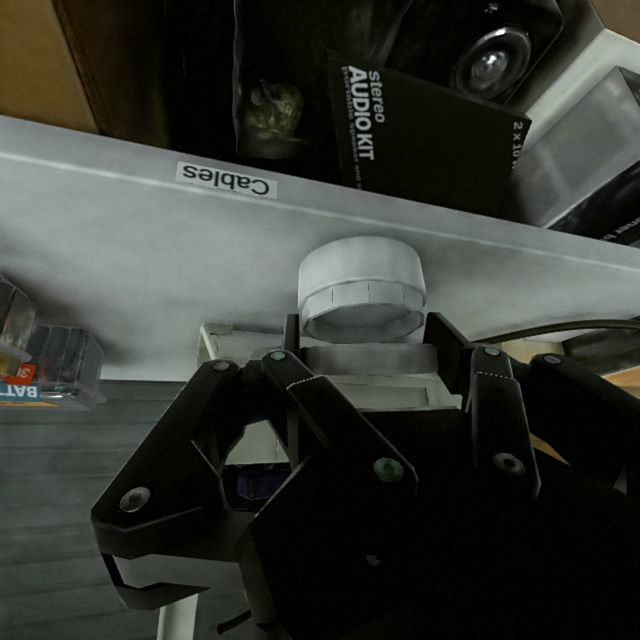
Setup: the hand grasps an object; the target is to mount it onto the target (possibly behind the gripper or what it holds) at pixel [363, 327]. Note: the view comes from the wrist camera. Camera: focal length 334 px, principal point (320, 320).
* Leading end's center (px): (364, 346)
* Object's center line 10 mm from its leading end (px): (365, 368)
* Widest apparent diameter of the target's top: 121 px
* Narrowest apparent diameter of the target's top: 41 px
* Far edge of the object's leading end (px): (365, 348)
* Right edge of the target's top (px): (425, 322)
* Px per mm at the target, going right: 2.1
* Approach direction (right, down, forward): [-0.03, -0.93, 0.36]
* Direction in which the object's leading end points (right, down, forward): [-0.02, -0.99, 0.12]
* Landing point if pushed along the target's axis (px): (363, 328)
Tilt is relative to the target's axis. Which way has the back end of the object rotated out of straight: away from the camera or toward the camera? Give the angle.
Away from the camera, 14°
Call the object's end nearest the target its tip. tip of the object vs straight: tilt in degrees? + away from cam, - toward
-14°
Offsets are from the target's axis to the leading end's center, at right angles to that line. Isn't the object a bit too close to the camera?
No
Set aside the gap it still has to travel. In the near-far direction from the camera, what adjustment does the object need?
Move it nearer the camera.
